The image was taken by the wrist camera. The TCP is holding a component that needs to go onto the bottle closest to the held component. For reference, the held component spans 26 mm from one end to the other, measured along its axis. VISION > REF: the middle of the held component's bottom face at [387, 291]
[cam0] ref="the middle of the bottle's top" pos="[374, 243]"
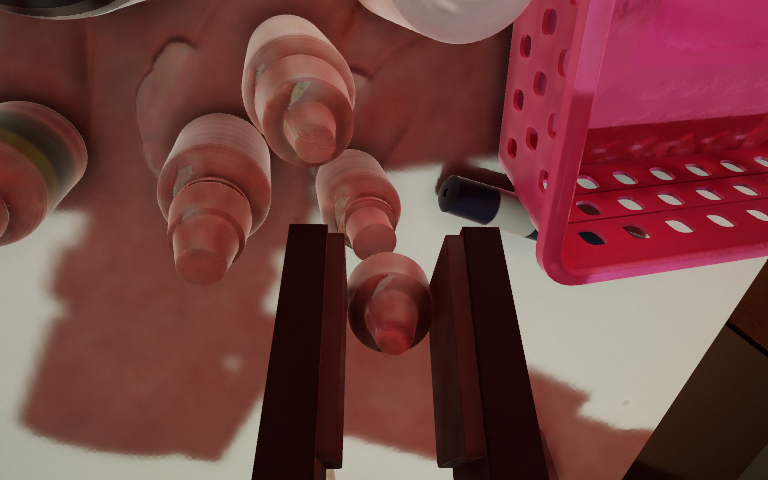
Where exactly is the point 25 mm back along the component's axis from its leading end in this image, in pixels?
[394, 338]
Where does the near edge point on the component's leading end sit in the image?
[373, 253]
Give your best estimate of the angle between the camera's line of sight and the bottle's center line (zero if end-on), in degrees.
33°
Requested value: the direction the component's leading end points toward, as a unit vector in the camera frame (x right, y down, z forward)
[-0.04, -0.22, 0.98]
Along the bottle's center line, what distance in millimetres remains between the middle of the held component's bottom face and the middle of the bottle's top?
28.5 mm
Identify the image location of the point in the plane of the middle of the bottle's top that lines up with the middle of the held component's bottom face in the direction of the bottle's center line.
[364, 232]
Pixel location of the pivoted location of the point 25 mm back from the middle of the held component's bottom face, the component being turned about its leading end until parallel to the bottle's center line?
[418, 372]
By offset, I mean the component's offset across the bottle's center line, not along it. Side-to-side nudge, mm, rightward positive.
1.5 mm
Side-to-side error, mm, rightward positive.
-1.5 mm
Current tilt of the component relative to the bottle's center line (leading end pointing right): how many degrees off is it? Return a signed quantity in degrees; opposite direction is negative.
4
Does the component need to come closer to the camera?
No.
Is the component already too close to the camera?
Yes
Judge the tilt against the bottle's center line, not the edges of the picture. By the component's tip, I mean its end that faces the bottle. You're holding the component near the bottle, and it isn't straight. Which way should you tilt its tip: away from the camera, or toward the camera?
toward
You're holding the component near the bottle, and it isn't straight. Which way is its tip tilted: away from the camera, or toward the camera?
away
